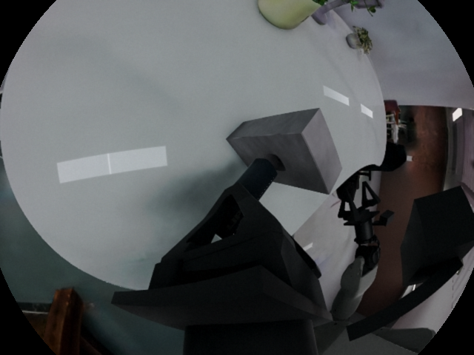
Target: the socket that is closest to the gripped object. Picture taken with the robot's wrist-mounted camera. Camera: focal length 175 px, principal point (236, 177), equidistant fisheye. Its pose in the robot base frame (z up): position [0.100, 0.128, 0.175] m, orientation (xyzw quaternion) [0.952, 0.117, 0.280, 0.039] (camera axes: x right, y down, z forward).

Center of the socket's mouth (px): (275, 162)
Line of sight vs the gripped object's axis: 61 deg
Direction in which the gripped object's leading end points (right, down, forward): [0.60, -0.72, 0.35]
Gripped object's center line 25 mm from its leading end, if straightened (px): (249, 188)
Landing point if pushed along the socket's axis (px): (273, 158)
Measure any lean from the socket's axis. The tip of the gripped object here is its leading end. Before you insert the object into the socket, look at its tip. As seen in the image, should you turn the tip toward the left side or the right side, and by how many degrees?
The right side, 2 degrees
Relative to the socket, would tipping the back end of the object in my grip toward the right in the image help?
No
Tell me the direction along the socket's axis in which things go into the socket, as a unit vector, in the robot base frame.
[0.52, 0.85, 0.00]
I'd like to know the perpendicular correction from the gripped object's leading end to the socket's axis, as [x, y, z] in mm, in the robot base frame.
[4.5, -2.7, -1.5]
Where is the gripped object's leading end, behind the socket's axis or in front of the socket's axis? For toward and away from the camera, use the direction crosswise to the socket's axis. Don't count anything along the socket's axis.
In front
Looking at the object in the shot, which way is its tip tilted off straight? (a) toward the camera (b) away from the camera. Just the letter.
b
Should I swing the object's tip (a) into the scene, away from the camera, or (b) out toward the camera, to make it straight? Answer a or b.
b
